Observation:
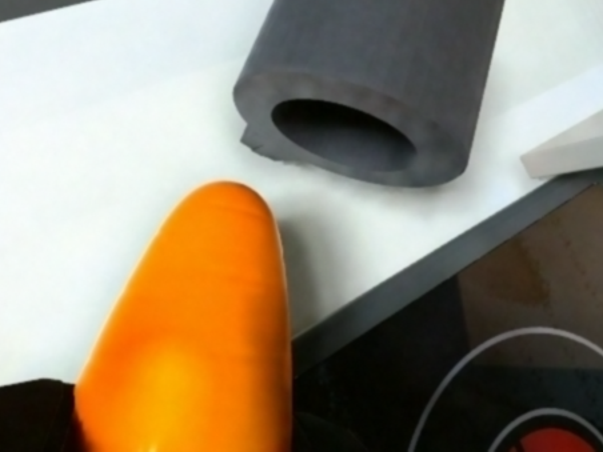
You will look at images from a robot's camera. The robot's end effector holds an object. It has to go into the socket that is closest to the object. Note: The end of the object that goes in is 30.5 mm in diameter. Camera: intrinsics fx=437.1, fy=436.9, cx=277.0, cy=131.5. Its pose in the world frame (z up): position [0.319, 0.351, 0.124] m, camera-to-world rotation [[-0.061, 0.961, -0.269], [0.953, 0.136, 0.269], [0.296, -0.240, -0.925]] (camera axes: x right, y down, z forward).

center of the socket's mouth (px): x=341, y=139
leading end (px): x=234, y=183
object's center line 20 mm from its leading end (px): x=211, y=285
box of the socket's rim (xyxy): [271, 99, 417, 171]
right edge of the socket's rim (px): x=412, y=166
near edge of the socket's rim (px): x=360, y=110
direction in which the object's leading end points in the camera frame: [0.17, -0.91, 0.39]
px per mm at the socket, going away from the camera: 1.8

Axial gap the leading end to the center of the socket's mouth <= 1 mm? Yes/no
no
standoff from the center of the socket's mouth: 1.80 cm
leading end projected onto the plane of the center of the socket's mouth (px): x=265, y=108
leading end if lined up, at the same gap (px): x=314, y=216

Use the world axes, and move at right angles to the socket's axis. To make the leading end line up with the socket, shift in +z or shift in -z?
+z

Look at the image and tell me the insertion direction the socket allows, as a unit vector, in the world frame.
[-0.95, 0.31, 0.00]

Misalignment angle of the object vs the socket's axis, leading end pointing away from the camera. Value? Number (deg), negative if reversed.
3

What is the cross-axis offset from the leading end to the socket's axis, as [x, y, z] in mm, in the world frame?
[5.4, 16.6, 3.2]

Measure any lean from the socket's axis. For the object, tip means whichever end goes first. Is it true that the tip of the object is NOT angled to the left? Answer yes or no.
no

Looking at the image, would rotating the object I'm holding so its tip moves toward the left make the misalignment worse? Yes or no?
Yes

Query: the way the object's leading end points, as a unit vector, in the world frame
[-0.99, 0.14, -0.09]
